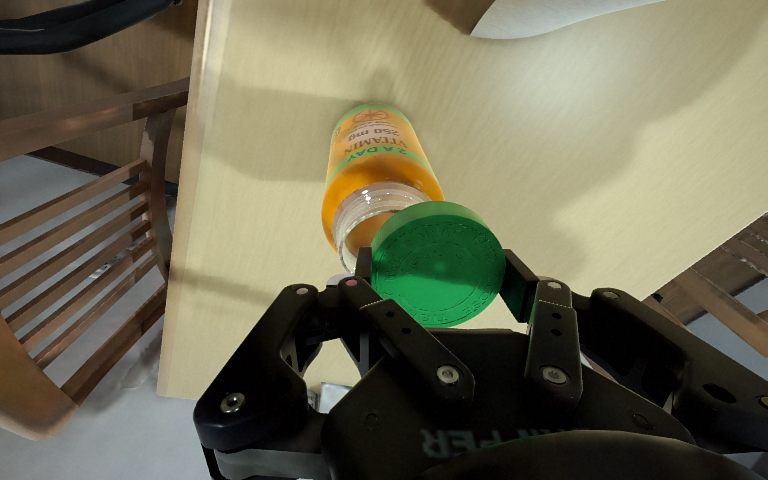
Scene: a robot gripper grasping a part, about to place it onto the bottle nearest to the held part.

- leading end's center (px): (431, 260)
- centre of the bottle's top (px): (389, 252)
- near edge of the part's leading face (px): (419, 202)
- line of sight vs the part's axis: 33°
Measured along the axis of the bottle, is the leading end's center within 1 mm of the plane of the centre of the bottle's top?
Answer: no
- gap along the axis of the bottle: 16.8 mm
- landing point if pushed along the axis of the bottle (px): (425, 241)
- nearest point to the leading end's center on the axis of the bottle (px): (392, 271)
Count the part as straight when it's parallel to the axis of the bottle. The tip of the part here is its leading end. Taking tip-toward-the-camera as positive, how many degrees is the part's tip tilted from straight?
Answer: -11 degrees
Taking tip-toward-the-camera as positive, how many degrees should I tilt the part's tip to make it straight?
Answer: 11 degrees
